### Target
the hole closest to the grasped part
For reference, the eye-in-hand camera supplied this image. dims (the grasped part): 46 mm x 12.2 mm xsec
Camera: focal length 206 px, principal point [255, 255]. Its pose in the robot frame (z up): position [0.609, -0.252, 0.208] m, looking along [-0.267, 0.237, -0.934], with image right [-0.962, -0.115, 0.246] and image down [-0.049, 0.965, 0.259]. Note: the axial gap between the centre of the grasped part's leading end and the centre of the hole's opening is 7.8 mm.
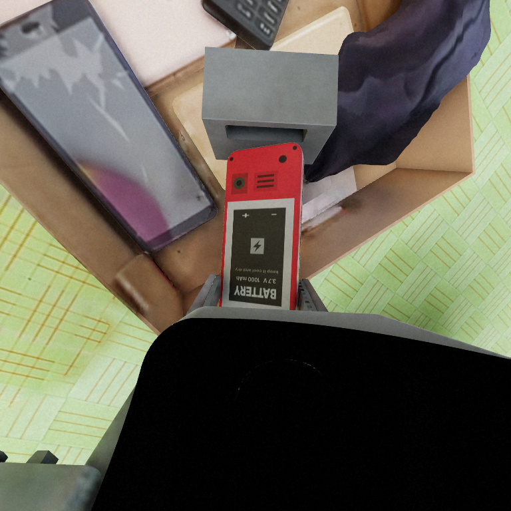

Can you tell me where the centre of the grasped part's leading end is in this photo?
[265, 151]
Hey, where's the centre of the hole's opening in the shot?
[265, 134]
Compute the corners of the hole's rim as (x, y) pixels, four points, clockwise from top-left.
[224, 124], [308, 129], [302, 142], [227, 138]
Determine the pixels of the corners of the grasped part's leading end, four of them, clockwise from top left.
[230, 150], [297, 140], [300, 152], [239, 160]
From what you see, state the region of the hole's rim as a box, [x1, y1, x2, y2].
[224, 124, 308, 142]
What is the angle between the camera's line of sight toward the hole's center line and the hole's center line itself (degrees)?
57.6 degrees
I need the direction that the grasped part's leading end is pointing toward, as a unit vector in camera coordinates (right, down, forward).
[0.05, -1.00, 0.04]
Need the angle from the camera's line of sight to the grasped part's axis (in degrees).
60.9 degrees
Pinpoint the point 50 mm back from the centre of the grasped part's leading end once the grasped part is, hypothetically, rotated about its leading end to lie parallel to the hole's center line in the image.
[261, 232]
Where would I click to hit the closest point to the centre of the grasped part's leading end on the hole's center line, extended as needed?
[265, 147]
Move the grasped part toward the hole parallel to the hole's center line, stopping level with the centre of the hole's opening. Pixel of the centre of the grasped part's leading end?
[265, 138]
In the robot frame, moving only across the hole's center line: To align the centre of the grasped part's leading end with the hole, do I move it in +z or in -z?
+z
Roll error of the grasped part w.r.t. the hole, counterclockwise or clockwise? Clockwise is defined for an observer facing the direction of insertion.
Counterclockwise
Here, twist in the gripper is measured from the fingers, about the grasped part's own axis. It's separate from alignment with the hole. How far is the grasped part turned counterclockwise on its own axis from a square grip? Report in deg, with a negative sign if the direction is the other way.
20.5
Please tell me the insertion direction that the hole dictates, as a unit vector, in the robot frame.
[0.00, -0.96, -0.28]
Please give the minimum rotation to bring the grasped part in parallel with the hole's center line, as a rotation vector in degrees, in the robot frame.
[0, 0, 1]
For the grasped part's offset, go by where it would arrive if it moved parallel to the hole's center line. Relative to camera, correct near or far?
Near
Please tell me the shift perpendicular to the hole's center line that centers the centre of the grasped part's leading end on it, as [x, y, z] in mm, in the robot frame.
[1.3, -1.1, 3.8]
